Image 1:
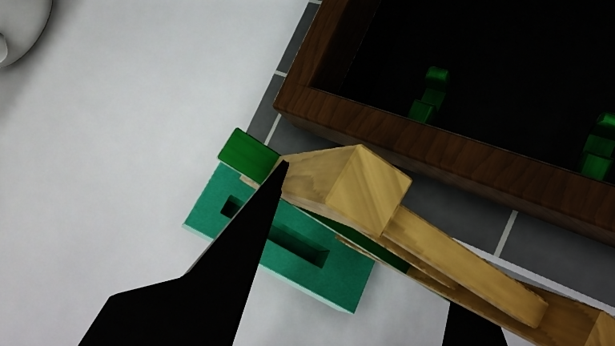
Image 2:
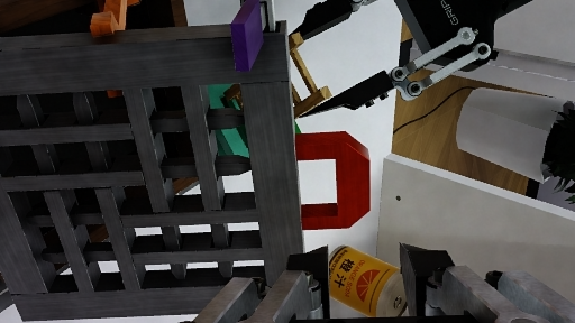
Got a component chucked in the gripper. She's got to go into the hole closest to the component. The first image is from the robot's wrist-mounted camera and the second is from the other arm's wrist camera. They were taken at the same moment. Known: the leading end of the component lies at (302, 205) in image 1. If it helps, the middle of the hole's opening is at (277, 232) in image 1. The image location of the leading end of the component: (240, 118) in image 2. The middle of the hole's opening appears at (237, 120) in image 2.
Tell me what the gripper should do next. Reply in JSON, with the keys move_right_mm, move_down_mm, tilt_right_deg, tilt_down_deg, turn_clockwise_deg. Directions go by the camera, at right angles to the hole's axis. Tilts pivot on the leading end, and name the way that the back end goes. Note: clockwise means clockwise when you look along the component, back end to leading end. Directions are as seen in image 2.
{"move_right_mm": 4.5, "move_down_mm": -5.3, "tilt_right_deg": -11, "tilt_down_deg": 8, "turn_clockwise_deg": -1}
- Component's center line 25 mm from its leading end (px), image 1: (325, 213)
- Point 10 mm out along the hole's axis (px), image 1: (285, 230)
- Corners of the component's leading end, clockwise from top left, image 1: (251, 159), (361, 229), (351, 247), (239, 179)
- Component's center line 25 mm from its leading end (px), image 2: (258, 105)
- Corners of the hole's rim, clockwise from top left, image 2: (219, 96), (227, 92), (255, 144), (246, 148)
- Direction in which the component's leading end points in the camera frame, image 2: [-0.53, 0.29, 0.80]
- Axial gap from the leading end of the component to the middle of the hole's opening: 25 mm
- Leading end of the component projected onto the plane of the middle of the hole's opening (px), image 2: (231, 126)
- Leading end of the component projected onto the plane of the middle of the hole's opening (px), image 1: (279, 213)

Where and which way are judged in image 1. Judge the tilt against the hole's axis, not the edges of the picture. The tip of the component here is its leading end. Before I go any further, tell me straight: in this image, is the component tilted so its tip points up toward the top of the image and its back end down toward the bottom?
Yes
